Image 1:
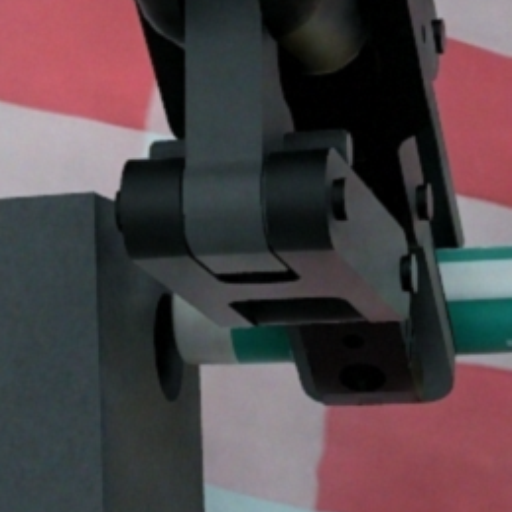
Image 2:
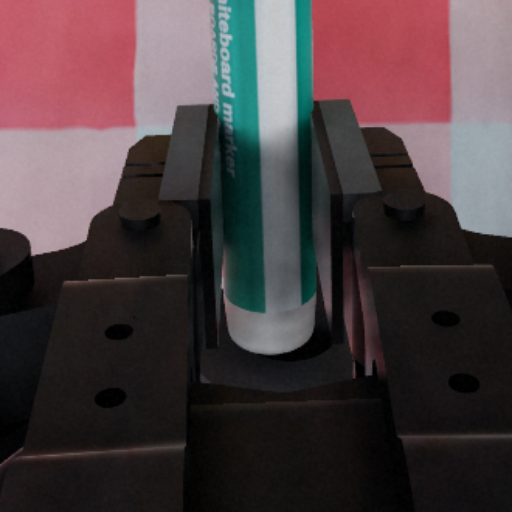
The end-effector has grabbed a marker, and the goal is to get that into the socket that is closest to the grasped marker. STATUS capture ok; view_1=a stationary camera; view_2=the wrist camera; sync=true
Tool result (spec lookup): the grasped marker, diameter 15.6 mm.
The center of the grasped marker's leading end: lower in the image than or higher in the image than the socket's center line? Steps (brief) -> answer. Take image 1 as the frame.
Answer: Leading end at (181, 315), socket at (168, 347)
Gap along the axis ≈ 2.2 mm
Pushed straight in, it lands at (166, 316)
Its miss has a component of 30.9 px toward the top of the picture
Scale that way ≈ 6.72 px/mm
Offset = 30.9 / 6.72 = 4.6 mm
Final answer: higher
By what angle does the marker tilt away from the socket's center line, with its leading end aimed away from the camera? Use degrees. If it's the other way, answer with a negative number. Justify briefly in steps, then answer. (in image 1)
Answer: Leading end at (181, 315)
30 mm back along its center line: (381, 306)
If it were straight, that would be at (380, 304)
The difference has a component of 1.1 px further from the camera
At about 1.34 px/mm, that's 1.1 / 1.34 = 0.8 mm
Its back end leans asin(0.8 / 30) = 2° that way, so its leading end points nearer to the camera
Final answer: -2
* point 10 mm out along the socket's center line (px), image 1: (234, 343)
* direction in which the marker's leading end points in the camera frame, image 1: [-0.96, 0.06, 0.28]
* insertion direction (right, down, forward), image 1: [-0.95, 0.07, 0.30]
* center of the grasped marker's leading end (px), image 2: (271, 332)
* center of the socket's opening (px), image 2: (289, 331)
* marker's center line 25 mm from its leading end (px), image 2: (266, 199)
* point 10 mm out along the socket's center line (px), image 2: (289, 282)
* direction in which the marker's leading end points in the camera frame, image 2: [0.03, 0.94, 0.33]
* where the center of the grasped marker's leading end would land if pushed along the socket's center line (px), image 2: (271, 343)
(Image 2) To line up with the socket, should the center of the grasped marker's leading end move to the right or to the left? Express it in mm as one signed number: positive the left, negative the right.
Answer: -3.2
